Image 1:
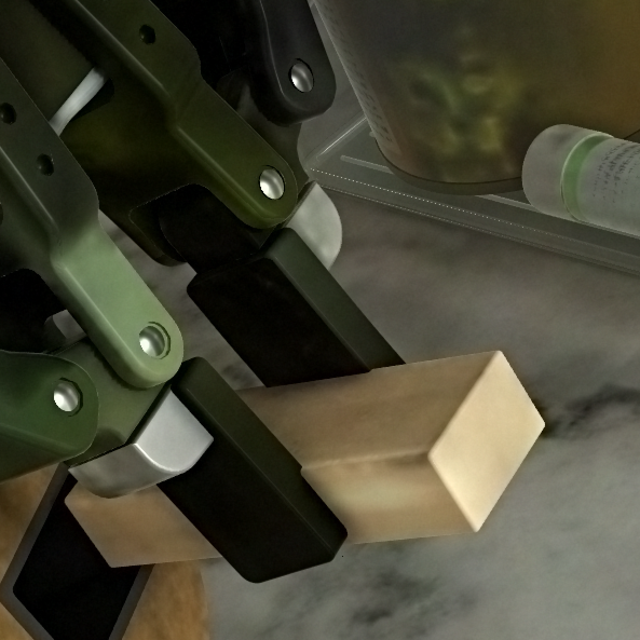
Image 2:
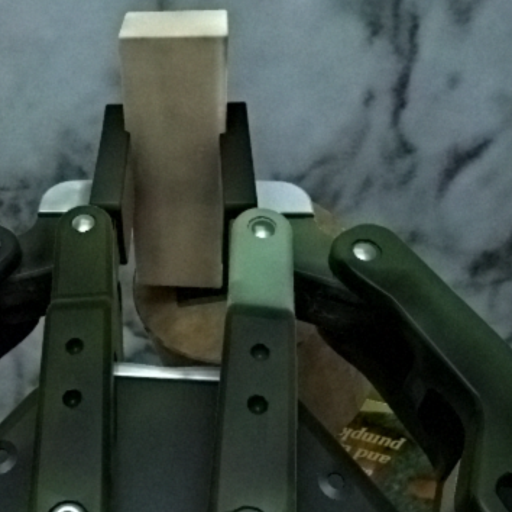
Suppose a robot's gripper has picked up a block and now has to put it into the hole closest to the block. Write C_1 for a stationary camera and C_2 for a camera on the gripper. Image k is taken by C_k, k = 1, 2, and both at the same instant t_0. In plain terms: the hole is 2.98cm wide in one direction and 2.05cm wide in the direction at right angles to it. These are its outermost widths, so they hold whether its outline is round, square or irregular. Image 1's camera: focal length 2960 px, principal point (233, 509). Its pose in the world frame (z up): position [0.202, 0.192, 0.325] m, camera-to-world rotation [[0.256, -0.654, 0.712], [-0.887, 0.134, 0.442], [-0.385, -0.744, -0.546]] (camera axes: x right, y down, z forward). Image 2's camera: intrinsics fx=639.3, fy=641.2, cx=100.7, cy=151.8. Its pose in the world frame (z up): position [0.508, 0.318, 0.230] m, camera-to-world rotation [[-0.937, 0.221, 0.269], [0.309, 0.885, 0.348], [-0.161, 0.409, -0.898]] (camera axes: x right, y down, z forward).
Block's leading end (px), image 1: (122, 485)
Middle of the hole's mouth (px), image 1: (79, 574)
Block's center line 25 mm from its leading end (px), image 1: (233, 472)
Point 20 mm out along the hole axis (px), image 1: (173, 536)
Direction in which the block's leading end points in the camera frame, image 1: [-0.72, 0.08, 0.69]
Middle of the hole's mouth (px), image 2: (237, 264)
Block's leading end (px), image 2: (180, 269)
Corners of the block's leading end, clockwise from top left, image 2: (141, 250), (221, 253), (222, 289), (136, 285)
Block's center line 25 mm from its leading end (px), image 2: (178, 201)
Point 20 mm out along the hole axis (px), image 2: (221, 217)
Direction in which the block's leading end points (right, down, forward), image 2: [0.08, 0.84, 0.54]
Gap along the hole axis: 5.8 mm
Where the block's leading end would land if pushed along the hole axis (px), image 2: (185, 281)
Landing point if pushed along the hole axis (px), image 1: (96, 496)
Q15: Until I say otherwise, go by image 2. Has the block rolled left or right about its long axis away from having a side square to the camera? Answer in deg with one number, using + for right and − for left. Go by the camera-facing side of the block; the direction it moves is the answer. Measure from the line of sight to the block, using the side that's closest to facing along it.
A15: -4
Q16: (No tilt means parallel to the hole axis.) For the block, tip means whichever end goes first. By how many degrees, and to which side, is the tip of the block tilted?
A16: 15° to the left
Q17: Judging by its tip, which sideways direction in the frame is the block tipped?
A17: Left
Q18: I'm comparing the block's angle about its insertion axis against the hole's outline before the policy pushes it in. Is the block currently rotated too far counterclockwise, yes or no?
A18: No.
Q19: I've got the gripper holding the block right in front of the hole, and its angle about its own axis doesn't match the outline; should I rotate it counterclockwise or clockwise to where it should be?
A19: Rotate it 2° counterclockwise.
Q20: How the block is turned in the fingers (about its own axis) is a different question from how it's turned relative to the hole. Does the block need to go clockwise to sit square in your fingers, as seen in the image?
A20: No
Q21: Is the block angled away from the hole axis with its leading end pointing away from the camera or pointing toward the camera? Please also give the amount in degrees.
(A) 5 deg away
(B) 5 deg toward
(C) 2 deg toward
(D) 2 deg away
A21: C
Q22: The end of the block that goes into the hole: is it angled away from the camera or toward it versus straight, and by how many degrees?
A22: Toward the camera, 2°
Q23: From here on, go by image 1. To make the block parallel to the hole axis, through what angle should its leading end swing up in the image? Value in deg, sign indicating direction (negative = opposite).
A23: -11
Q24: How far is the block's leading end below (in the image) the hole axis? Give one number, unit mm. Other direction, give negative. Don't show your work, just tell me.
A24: -10.6
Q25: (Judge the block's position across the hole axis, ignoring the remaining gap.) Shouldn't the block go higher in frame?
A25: No
